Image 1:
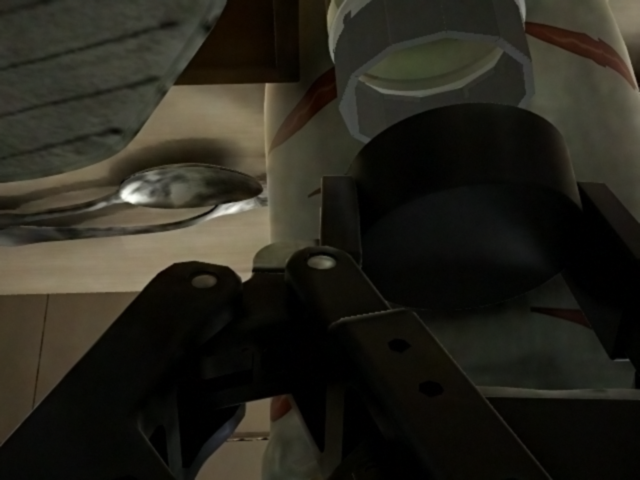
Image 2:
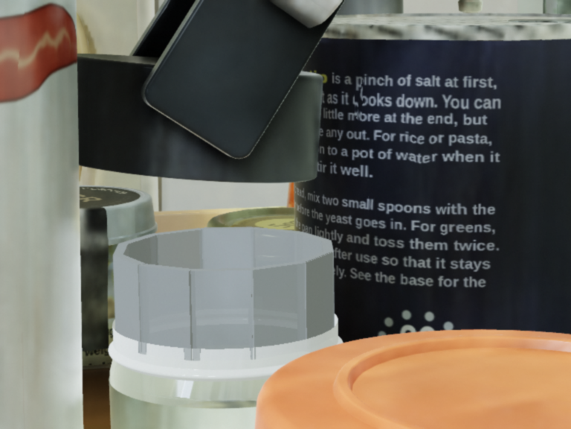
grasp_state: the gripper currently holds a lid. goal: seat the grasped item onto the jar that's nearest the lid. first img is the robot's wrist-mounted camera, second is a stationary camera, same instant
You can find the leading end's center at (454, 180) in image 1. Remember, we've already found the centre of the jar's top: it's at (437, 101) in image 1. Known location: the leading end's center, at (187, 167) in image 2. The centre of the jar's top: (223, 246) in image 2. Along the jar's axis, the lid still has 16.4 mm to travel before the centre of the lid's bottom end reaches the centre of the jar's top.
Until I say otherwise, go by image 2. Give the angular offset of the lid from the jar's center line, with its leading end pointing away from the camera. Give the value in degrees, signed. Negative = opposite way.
-1.8
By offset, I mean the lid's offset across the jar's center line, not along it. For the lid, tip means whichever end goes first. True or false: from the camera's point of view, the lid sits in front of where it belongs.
True
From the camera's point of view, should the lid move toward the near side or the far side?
Toward the far side.
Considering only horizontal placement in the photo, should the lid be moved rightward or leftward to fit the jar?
It should be moved rightward.
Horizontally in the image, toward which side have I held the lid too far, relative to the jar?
The left.
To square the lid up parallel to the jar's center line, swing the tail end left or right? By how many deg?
left, 5.5°
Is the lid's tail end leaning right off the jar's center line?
yes
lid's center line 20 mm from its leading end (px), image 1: (466, 255)
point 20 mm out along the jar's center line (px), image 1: (449, 176)
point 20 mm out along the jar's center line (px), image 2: (222, 145)
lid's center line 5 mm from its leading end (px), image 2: (189, 141)
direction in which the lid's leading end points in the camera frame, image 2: [-0.09, 0.99, 0.13]
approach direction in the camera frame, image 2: [0.01, 0.99, 0.16]
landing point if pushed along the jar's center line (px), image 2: (188, 250)
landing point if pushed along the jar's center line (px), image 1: (444, 121)
